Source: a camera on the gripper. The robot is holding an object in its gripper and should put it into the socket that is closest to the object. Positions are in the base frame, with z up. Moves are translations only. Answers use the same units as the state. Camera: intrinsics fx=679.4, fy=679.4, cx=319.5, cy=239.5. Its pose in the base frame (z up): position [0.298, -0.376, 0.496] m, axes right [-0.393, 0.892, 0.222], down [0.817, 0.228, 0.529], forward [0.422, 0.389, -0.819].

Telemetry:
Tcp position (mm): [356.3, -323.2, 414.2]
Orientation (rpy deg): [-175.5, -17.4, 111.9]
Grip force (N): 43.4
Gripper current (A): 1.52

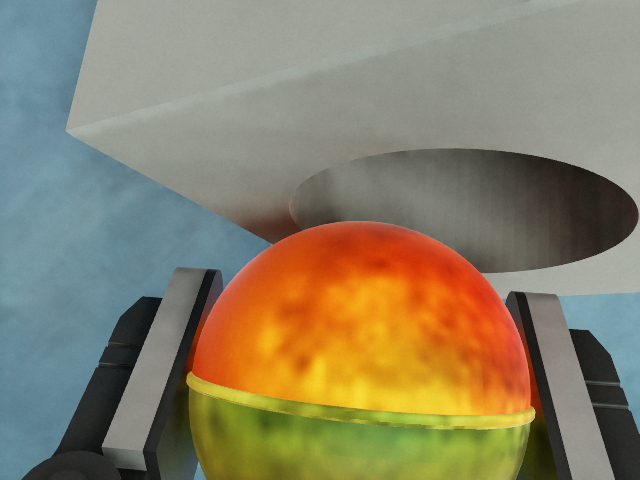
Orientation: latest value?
[-175.5, -17.4, 111.9]
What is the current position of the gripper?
[356.3, -323.2, 414.2]
